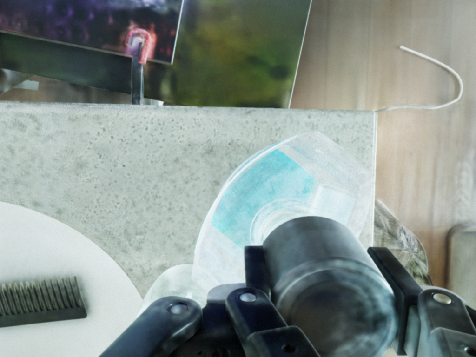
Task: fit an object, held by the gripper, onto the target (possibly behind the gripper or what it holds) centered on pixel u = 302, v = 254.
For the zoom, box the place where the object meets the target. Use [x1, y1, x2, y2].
[230, 177, 410, 357]
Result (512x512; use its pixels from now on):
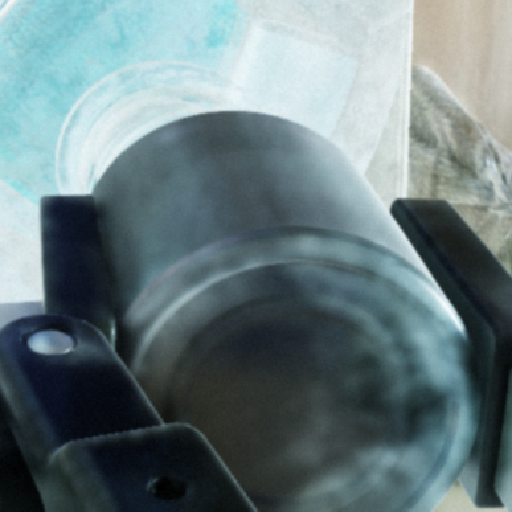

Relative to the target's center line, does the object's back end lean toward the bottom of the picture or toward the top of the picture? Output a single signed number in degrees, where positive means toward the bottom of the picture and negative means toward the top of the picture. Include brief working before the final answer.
Leading end at (230, 252)
30 mm back along its center line: (272, 357)
If it were straight, that would be at (278, 318)
The difference has a component of 39.4 px toward the bottom of the picture
At about 8.55 px/mm, that's 39.4 / 8.55 = 4.6 mm
Its back end leans asin(4.6 / 30) = 9° that way, so its leading end points toward the top of the picture
Answer: 9

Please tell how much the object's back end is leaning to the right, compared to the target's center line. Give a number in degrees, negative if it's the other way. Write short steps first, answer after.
Leading end at (230, 252)
30 mm back along its center line: (272, 357)
If it were straight, that would be at (278, 318)
The difference has a component of 4.1 px to the left
At about 8.66 px/mm, that's 4.1 / 8.66 = 0.5 mm
Its back end leans asin(0.5 / 30) = 1° that way, so its leading end points to the right
Answer: -1

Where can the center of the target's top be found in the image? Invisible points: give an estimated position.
(206, 221)

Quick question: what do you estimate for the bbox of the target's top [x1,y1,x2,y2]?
[94, 111, 316, 330]

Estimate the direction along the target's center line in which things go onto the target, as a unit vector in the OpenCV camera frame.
[-0.02, -0.06, 1.00]

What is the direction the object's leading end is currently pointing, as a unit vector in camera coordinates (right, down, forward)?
[0.00, -0.21, 0.98]

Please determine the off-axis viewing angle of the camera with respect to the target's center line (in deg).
16 degrees

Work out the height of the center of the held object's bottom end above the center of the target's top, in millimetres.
20.0 mm

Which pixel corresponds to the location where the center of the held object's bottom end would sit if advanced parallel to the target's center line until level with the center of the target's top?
(206, 219)

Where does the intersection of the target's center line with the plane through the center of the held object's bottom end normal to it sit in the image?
(229, 254)
